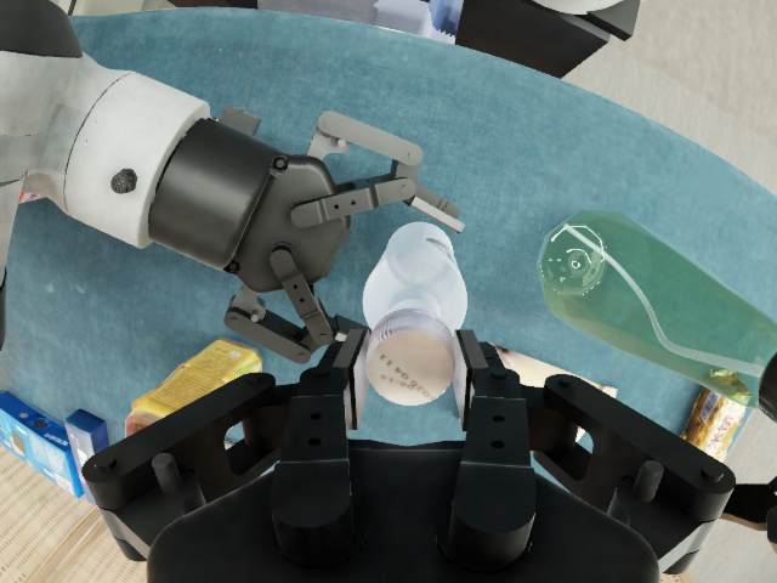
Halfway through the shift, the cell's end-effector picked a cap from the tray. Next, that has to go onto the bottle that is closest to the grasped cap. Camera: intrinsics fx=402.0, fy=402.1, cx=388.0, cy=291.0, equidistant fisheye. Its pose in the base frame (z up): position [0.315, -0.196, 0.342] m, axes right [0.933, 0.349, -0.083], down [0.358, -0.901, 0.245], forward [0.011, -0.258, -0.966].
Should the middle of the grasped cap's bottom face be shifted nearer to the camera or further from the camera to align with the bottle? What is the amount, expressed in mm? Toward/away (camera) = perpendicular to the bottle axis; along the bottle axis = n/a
further, 1 mm
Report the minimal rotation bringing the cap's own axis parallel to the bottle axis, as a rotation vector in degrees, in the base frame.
[-3, -2, 0]
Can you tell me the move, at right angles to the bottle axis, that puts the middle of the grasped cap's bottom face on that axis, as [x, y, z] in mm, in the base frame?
[-0.1, -0.6, 0.0]
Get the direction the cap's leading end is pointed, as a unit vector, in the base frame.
[-0.04, 0.05, -1.00]
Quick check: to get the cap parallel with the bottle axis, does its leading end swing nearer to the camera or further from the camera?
further
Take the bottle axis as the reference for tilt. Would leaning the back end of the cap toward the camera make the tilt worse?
No
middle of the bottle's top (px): (412, 325)
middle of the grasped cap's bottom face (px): (411, 347)
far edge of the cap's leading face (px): (408, 384)
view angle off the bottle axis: 19.1 deg
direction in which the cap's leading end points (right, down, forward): [0.06, -0.30, 0.95]
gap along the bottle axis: 28 mm
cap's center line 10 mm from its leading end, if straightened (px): (410, 358)
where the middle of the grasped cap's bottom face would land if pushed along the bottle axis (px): (413, 324)
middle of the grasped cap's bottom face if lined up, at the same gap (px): (410, 348)
